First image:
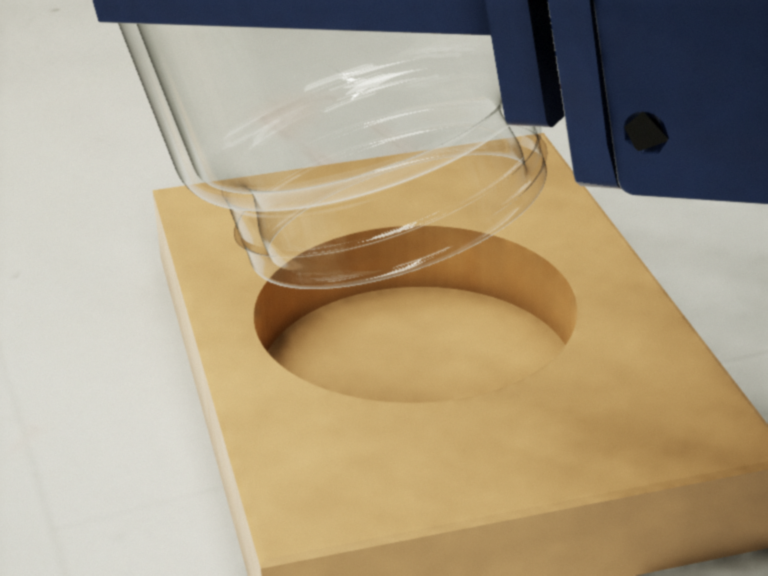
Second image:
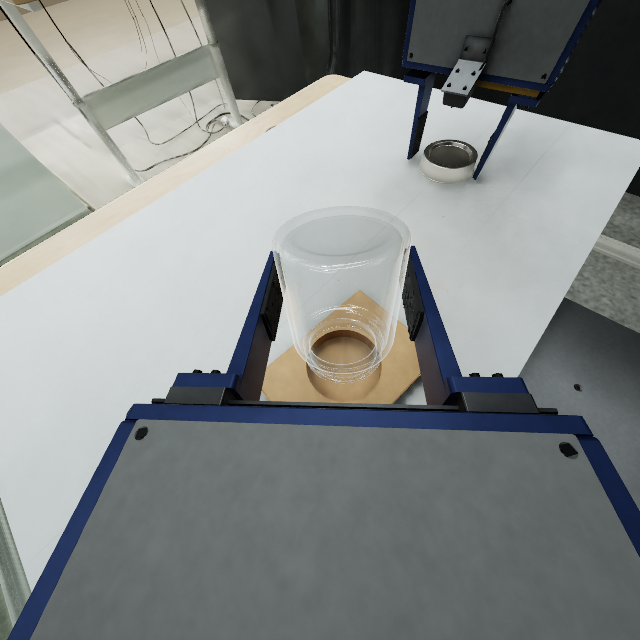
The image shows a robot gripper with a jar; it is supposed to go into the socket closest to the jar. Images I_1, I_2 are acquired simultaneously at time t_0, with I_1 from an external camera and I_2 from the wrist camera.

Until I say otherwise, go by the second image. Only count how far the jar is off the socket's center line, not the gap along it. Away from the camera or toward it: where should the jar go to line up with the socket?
Toward it
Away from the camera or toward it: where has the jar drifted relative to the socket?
Away from it
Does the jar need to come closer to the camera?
Yes.
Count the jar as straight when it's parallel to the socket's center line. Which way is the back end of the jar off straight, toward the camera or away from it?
Away from the camera, by 18°.
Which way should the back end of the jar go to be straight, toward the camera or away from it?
Toward the camera, by 18°.
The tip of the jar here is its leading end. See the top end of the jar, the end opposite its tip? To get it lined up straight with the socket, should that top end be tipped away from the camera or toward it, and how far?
Toward the camera, 18 degrees.
